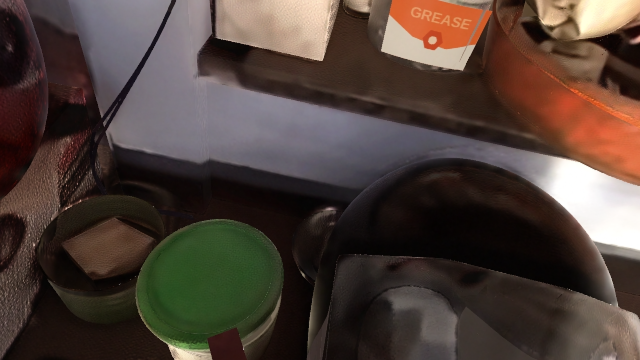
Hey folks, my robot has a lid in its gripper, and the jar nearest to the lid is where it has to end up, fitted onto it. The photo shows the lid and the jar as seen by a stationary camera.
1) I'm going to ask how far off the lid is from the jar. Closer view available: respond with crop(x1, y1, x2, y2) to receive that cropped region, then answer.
crop(60, 70, 350, 360)
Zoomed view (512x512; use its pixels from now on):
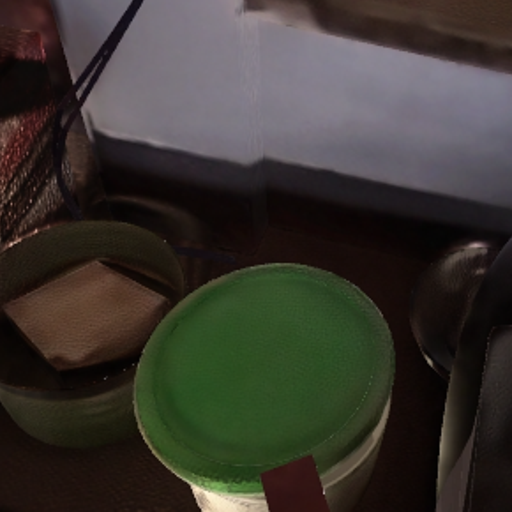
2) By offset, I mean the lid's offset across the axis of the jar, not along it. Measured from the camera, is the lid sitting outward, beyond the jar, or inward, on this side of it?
Inward
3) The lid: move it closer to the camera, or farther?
Farther
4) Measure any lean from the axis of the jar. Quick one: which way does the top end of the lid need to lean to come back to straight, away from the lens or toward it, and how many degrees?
Toward the lens, 2°
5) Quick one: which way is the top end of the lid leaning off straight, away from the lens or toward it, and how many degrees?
Away from the lens, 2°
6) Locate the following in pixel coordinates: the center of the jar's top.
[283, 391]
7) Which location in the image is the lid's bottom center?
[270, 374]
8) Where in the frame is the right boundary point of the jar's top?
[390, 380]
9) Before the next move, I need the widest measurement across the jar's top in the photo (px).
225
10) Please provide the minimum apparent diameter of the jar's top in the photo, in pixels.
196
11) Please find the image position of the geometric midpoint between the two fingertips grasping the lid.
[290, 478]
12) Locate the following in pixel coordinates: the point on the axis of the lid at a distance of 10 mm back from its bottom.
[267, 363]
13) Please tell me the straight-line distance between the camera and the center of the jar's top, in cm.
40.1 cm
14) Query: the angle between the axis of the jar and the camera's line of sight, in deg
28
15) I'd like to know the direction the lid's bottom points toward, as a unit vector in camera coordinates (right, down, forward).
[-0.05, 0.69, 0.72]
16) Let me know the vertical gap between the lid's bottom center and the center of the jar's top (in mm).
27.0
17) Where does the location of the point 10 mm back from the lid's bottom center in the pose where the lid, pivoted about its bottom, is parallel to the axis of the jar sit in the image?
[269, 363]
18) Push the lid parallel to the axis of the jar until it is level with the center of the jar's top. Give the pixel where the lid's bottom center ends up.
[271, 400]
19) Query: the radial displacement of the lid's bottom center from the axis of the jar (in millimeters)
7.4
